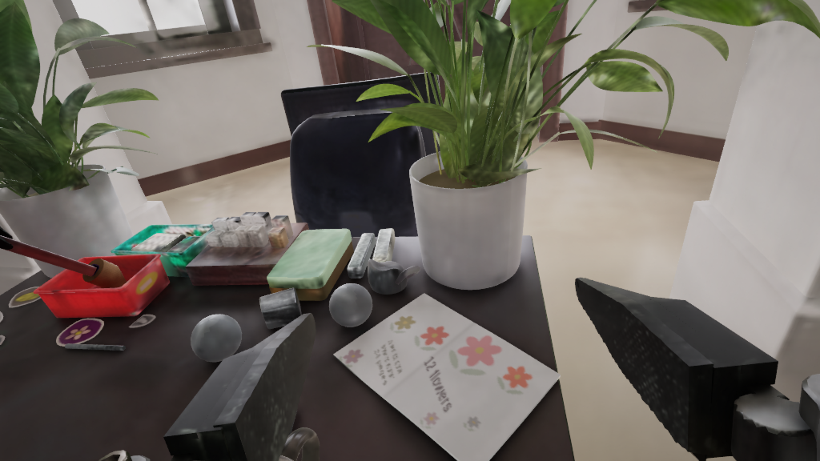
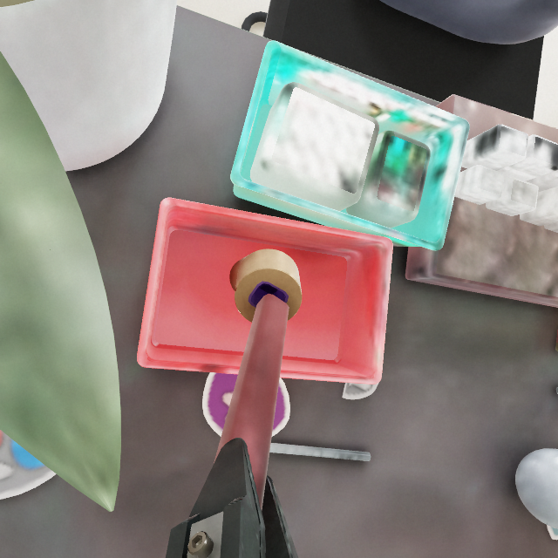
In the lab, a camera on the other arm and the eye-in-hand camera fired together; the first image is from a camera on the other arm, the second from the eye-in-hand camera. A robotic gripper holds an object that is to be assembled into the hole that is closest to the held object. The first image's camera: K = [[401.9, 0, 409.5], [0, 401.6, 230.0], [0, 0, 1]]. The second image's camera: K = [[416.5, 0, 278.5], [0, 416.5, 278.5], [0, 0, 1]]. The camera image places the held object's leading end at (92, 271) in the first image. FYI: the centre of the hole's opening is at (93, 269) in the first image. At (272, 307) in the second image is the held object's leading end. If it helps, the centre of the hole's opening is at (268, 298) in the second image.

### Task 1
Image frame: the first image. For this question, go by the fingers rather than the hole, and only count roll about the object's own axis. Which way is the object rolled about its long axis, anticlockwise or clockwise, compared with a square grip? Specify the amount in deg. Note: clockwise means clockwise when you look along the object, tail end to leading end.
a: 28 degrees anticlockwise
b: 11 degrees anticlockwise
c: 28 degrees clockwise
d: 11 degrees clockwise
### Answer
a
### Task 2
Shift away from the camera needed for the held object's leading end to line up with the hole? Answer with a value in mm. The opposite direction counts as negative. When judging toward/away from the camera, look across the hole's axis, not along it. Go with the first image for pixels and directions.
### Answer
4.4
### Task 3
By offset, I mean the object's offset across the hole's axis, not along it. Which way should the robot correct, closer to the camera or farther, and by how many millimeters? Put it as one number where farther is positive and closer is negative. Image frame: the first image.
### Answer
+4.4 mm
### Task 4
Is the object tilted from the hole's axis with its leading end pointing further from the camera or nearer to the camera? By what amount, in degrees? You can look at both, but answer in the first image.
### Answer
Nearer, 6 degrees
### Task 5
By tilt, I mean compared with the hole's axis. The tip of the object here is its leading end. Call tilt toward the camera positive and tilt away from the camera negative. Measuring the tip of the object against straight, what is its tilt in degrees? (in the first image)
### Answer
+6°
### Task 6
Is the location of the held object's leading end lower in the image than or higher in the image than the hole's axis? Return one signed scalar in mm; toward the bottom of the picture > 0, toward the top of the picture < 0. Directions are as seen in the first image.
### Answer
2.5
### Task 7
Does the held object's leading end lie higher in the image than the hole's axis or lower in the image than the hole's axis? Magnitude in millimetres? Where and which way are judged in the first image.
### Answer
Lower, 2.5 mm
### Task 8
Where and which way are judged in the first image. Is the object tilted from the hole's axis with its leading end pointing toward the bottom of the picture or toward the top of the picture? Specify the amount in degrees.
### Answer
Up, 3 degrees
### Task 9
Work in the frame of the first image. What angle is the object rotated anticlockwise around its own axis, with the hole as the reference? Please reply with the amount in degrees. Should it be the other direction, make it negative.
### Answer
-2
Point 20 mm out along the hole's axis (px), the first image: (80, 264)
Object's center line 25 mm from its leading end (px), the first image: (74, 265)
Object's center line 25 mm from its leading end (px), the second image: (267, 333)
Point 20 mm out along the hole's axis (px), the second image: (268, 318)
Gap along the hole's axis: 2.8 mm
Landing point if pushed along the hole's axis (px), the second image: (272, 305)
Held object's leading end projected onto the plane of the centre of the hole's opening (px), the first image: (93, 272)
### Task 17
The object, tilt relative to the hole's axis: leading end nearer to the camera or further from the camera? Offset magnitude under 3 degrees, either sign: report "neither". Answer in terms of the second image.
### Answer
neither
